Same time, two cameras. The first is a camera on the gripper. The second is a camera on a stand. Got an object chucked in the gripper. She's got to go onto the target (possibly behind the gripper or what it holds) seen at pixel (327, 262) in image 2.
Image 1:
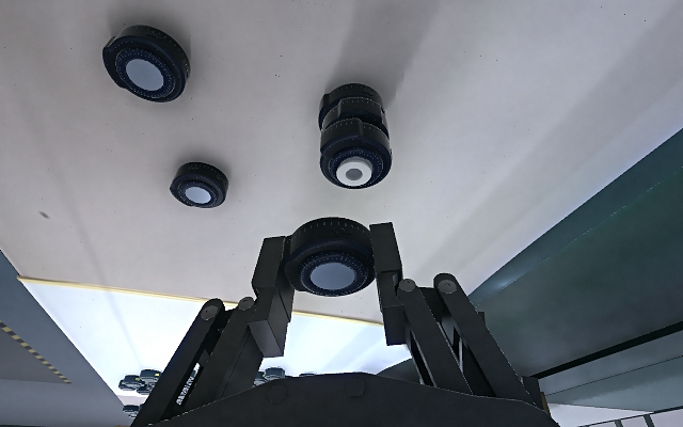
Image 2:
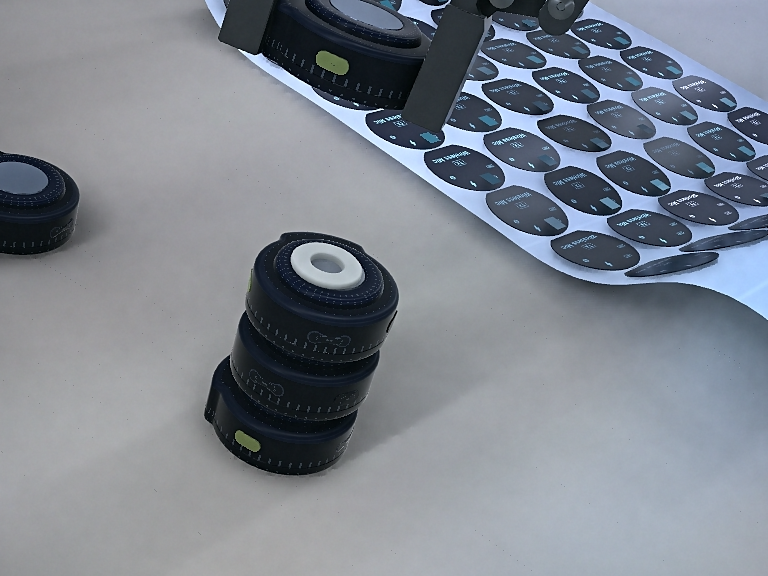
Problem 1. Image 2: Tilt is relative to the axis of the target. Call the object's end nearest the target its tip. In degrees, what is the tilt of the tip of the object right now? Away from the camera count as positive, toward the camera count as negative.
-7°
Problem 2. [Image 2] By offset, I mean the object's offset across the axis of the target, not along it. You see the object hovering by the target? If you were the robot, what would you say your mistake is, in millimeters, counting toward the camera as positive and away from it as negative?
-5.3 mm
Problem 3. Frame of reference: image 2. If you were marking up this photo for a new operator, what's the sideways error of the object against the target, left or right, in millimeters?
Left, 7.5 mm
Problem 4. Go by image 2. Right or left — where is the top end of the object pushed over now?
It is pushed over to the right.
